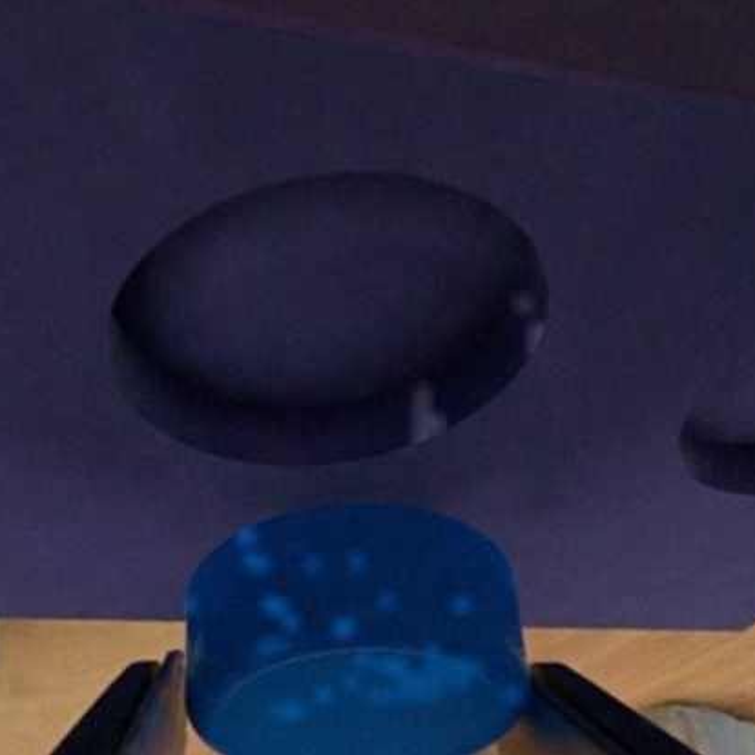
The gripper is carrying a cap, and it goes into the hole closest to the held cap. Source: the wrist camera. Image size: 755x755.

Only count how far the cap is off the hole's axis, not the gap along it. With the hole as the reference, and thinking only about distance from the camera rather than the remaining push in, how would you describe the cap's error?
Further from the camera than the target

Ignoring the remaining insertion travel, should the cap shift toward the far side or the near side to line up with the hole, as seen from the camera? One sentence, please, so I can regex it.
It should shift toward the near side.

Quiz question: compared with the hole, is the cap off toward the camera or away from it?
Away from it

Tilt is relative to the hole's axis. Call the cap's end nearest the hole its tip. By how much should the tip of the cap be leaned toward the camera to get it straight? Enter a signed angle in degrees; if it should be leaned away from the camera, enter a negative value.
8.8°

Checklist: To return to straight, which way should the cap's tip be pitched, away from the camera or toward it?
The tip should be pitched 8.8° toward the camera.

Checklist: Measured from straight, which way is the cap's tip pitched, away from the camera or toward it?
The tip is pitched 8.8° away from the camera.

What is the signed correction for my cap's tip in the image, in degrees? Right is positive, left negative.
-3.1°

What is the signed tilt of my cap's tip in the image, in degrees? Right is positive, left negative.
3.1°
